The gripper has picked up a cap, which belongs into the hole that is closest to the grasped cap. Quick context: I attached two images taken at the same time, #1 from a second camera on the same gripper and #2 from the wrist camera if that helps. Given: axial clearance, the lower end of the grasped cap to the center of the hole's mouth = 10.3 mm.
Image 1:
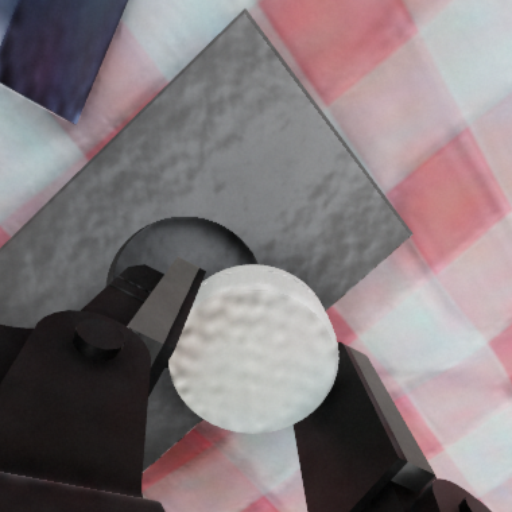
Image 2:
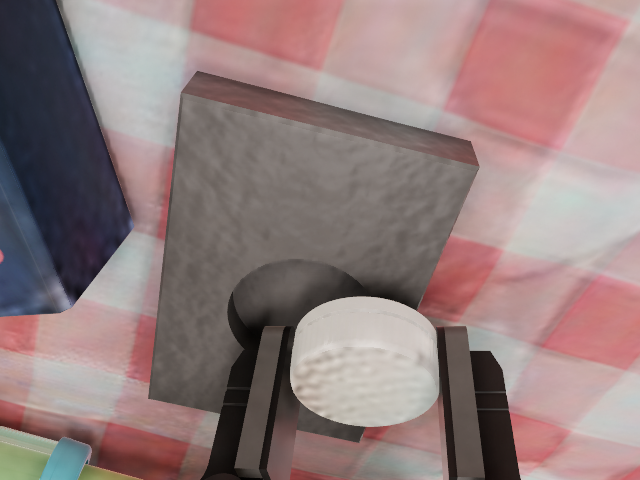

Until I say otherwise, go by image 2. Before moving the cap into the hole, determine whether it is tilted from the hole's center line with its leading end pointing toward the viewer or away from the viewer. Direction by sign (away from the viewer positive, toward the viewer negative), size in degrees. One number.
-10
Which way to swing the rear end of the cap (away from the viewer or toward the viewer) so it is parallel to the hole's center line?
Toward
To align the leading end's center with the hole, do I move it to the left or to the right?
Left
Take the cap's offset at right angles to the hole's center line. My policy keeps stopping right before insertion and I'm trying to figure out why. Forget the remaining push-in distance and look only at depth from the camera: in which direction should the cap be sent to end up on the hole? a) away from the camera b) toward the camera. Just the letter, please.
a
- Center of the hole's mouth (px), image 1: [186, 296]
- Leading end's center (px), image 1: [252, 337]
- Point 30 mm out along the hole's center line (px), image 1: [181, 335]
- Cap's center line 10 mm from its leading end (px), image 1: [253, 358]
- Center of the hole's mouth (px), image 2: [301, 320]
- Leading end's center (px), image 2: [366, 343]
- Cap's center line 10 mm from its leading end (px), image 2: [364, 377]
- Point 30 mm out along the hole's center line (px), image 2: [289, 408]
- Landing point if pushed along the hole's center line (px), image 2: [366, 316]
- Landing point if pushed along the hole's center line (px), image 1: [247, 324]
